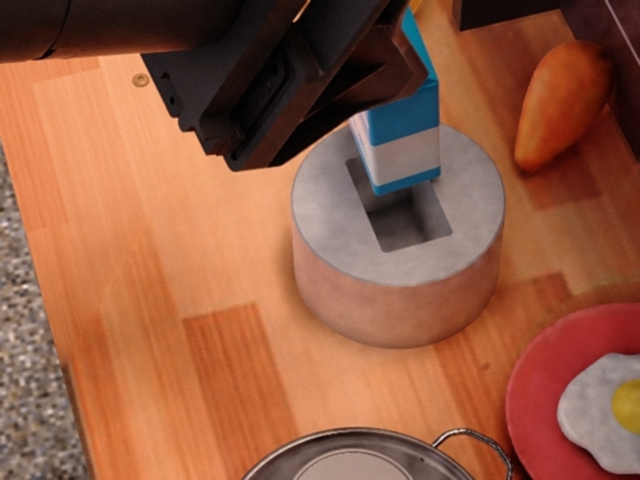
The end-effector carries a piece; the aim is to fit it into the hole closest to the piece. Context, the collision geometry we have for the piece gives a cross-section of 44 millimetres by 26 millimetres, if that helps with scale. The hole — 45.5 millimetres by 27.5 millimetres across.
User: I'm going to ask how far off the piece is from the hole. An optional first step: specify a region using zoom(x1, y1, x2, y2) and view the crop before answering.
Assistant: zoom(250, 0, 640, 390)
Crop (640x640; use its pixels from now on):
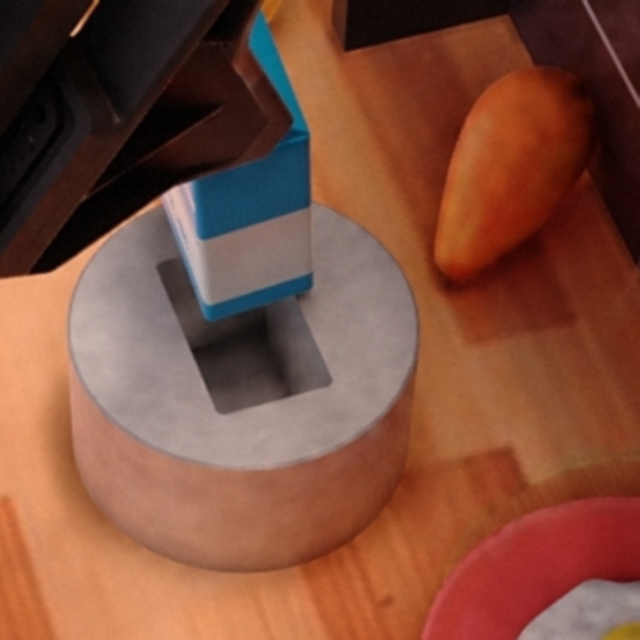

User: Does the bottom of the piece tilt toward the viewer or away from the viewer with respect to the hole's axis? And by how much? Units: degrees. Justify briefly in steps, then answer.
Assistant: If it were straight, the piece would be seen about 39° from end-on
It's seen about 27° from end-on
Its back end leans 39 - 27 = 12° toward the viewer, so its bottom points away from the viewer
Final answer: Away, 12°

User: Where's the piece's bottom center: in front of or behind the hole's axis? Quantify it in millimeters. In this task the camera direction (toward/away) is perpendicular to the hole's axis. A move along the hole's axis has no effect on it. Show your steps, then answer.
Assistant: Bottom at (230, 226), hole at (243, 323)
Gap along the axis ≈ 5.9 mm
Pushed straight in, it lands at (230, 242)
Its miss has a component of 80.4 px away from the viewer
Scale that way ≈ 3.45 px/mm
Offset = 80.4 / 3.45 = 23.3 mm
Final answer: Behind, 23.3 mm

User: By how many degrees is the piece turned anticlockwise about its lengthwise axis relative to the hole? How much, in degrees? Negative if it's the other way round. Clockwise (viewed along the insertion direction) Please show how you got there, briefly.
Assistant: Across its bottom, its midline runs from (176, 243) to (284, 209)
Matched to the hole, that would run from (177, 243) to (284, 208)
So it's rolled about 1° clockwise
Final answer: -1

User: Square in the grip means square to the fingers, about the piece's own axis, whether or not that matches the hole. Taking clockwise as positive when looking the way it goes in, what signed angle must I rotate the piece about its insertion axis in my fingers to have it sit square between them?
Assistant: -7°

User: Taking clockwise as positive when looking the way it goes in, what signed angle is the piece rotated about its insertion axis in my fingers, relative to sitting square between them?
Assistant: 7°

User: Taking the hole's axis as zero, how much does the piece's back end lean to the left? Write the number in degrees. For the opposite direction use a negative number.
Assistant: 2

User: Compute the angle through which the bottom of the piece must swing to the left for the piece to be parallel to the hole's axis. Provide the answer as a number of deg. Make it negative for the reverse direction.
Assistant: 2
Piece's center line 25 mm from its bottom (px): (226, 175)
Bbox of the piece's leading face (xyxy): [147, 129, 316, 325]
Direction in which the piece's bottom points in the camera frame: [0.07, 0.40, 0.91]
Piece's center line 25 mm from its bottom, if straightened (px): (232, 155)
